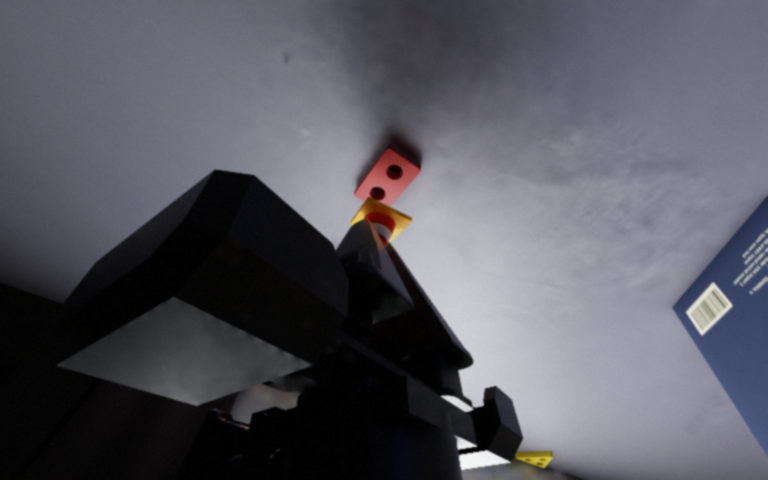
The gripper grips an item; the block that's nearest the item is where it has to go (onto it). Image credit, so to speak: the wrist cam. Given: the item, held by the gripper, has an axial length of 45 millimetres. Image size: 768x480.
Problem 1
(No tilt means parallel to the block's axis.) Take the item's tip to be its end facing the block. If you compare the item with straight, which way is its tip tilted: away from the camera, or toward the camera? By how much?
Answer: Toward the camera, 14 degrees
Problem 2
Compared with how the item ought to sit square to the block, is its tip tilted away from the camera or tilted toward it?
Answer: Toward it
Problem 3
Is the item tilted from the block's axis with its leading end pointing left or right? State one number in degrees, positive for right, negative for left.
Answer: 0
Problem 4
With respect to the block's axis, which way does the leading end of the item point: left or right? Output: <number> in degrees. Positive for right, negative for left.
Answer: 0
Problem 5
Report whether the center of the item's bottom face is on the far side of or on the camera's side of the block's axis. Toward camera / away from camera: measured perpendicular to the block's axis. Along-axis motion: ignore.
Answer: far side
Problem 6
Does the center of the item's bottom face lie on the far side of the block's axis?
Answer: yes
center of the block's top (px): x=385, y=183
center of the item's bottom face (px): x=380, y=219
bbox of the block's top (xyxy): [353, 146, 422, 214]
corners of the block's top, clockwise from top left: x=387, y=146, x=422, y=170, x=384, y=214, x=353, y=195
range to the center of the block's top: 20.7 cm
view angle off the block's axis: 32°
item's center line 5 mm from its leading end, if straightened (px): x=379, y=224
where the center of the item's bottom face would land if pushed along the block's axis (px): x=388, y=192
